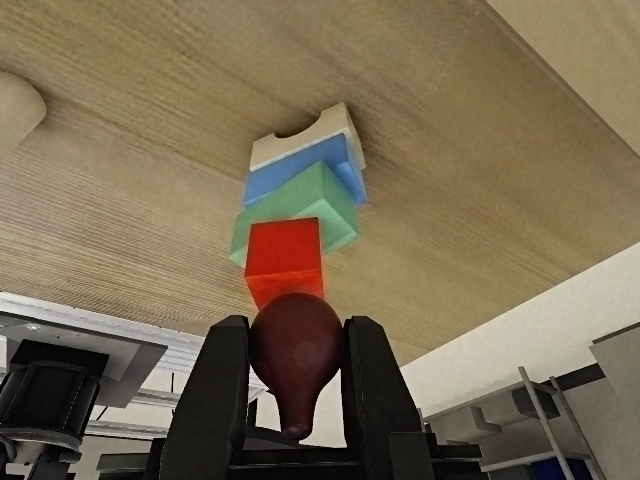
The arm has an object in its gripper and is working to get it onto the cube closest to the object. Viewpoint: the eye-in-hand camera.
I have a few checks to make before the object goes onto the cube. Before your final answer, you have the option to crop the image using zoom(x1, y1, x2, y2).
zoom(110, 140, 450, 480)
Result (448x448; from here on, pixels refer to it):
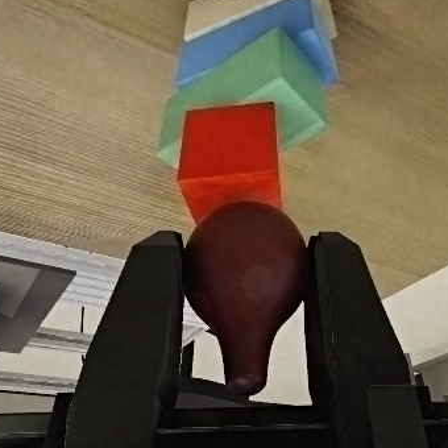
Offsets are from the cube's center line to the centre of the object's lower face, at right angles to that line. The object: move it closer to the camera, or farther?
Farther
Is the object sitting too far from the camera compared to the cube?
No
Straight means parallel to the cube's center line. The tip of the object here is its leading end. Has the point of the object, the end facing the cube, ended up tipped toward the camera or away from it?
Away from it
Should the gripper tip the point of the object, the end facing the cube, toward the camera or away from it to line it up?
Toward the camera
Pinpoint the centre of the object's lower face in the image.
[246, 238]
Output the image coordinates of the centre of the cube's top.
[235, 204]
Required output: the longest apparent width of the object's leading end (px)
108 px
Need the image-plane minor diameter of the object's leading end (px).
73 px
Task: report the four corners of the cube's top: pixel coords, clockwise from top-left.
[175, 181], [278, 171], [287, 224], [198, 232]
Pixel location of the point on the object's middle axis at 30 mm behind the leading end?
[246, 345]
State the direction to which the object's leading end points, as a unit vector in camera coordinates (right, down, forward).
[-0.05, -0.58, 0.81]
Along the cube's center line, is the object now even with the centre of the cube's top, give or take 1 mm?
no
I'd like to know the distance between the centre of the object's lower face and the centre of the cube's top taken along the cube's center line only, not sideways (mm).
15.4 mm
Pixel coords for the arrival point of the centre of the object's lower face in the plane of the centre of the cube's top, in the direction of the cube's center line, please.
[246, 191]
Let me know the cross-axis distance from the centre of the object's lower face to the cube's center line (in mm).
7.5 mm
